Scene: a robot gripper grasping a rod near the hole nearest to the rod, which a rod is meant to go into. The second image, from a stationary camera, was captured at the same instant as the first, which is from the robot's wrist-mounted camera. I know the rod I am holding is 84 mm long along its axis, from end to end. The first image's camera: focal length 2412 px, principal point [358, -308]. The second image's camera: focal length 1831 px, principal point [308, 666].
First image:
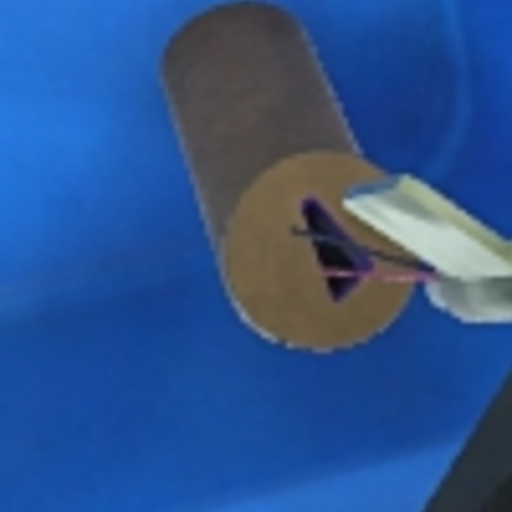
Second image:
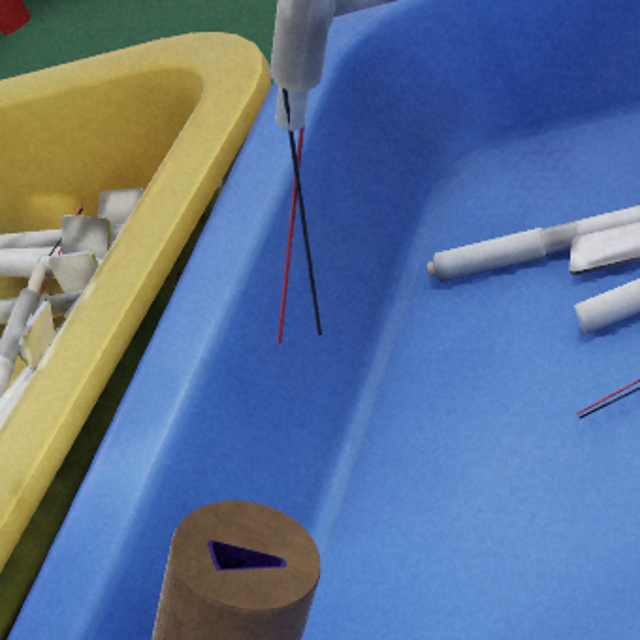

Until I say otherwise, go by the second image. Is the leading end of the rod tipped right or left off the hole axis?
right
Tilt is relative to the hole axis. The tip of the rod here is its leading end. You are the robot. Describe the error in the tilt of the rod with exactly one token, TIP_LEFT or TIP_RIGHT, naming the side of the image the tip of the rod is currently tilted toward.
TIP_RIGHT
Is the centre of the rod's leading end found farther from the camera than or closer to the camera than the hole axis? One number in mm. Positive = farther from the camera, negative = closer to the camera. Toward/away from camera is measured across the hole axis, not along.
3.0
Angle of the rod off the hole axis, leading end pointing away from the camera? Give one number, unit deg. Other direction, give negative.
12
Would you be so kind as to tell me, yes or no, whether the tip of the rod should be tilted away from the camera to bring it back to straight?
No
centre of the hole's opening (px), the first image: [323, 249]
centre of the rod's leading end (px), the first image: [306, 251]
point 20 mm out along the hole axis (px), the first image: [339, 240]
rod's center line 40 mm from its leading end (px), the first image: [496, 220]
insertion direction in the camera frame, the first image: [-0.07, 0.25, 0.96]
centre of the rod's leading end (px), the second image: [299, 339]
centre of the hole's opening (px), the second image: [247, 553]
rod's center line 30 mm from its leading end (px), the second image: [335, 100]
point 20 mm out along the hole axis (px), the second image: [282, 411]
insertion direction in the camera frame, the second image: [-0.19, 0.64, 0.74]
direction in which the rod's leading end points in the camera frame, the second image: [-0.10, 0.50, 0.86]
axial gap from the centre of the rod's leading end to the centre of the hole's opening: 26.7 mm
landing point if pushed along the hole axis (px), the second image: [251, 534]
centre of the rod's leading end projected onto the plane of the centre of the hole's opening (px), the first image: [289, 261]
